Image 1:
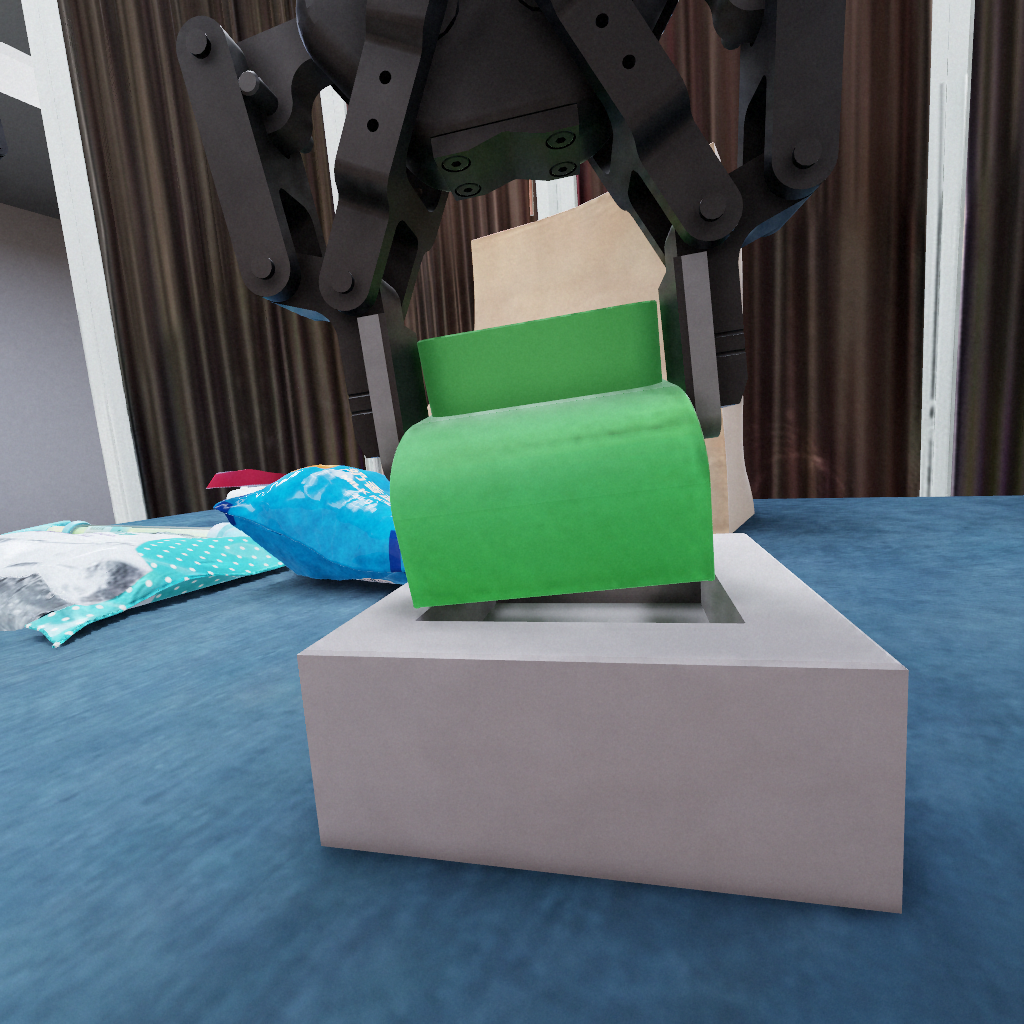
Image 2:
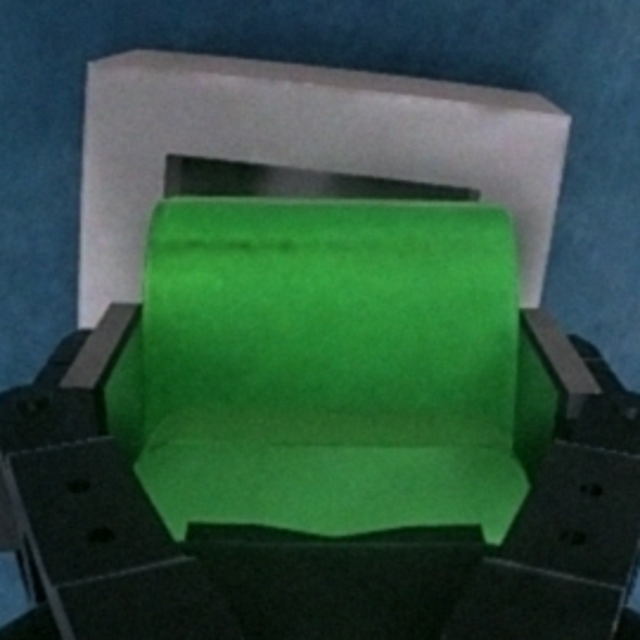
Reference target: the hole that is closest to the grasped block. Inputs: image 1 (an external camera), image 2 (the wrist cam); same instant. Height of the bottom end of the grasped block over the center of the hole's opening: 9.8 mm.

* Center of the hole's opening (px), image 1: (582, 578)
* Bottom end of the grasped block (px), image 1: (560, 540)
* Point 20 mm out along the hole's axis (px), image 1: (578, 501)
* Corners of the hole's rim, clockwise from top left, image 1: (414, 621), (492, 554), (699, 549), (745, 623)
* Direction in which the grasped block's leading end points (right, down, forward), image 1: [0.16, 0.94, 0.30]
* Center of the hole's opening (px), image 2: (306, 319)
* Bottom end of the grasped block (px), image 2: (327, 352)
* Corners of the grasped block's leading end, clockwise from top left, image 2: (175, 195), (485, 201), (471, 494), (178, 490)
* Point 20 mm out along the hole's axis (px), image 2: (297, 357)
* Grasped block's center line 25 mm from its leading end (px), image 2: (329, 382)
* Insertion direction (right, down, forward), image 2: [0.05, -0.27, 0.96]
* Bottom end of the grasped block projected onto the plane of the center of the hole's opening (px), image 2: (330, 334)
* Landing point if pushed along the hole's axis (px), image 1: (563, 576)
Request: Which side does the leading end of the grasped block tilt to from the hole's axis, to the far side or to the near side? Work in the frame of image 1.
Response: Far side
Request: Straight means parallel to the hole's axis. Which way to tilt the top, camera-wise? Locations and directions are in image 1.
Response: Away from the camera.
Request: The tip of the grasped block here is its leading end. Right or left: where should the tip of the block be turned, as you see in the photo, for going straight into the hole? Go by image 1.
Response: left
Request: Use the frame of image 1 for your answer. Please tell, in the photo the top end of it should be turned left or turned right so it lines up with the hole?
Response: right
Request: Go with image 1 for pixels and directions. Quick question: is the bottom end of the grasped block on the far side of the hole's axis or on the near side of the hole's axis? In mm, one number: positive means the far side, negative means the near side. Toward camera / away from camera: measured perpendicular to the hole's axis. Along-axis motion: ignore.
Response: 3.2
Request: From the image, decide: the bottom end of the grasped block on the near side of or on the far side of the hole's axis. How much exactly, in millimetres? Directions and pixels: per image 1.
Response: 3.2 mm to the far side
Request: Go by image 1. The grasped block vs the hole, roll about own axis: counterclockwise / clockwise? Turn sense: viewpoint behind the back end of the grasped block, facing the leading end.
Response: Counterclockwise
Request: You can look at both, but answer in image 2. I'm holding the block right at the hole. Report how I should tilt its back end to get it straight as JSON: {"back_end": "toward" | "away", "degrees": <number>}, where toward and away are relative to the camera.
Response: {"back_end": "away", "degrees": 11}
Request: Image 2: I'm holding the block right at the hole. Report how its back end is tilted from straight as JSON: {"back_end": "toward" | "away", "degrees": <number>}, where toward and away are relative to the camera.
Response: {"back_end": "toward", "degrees": 11}
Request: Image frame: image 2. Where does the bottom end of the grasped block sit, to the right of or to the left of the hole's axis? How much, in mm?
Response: 5.6 mm right
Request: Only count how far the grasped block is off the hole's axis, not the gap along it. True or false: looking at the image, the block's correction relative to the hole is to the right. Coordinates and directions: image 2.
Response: False
